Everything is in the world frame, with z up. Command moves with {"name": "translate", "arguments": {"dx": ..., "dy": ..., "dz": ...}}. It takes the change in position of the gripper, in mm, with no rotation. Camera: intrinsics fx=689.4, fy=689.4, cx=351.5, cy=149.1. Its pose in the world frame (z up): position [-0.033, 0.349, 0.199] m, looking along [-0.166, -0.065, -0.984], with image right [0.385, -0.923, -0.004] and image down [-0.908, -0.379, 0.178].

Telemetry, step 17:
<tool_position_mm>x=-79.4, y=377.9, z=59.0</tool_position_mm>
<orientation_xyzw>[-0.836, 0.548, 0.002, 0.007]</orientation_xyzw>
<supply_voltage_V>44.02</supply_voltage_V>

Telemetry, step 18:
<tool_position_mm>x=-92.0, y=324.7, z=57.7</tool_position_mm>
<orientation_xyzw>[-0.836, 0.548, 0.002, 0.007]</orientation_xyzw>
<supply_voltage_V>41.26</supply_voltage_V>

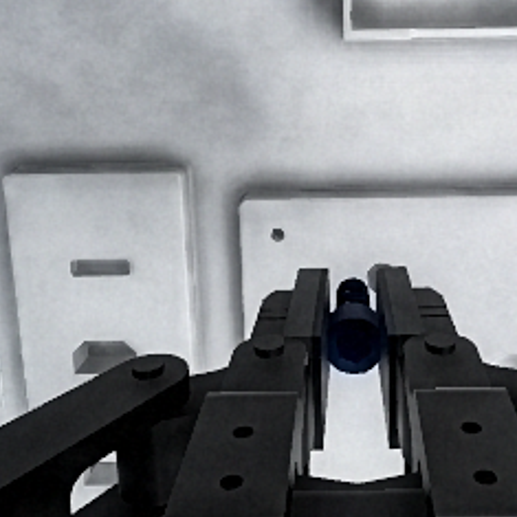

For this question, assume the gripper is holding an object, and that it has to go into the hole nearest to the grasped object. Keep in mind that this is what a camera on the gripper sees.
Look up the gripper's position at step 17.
x=-79.4, y=377.9, z=59.0
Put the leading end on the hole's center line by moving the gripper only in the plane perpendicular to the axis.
{"name": "translate", "arguments": {"dx": -2.4, "dy": -9.8, "dz": 0.0}}
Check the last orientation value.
[-0.836, 0.548, 0.002, 0.007]
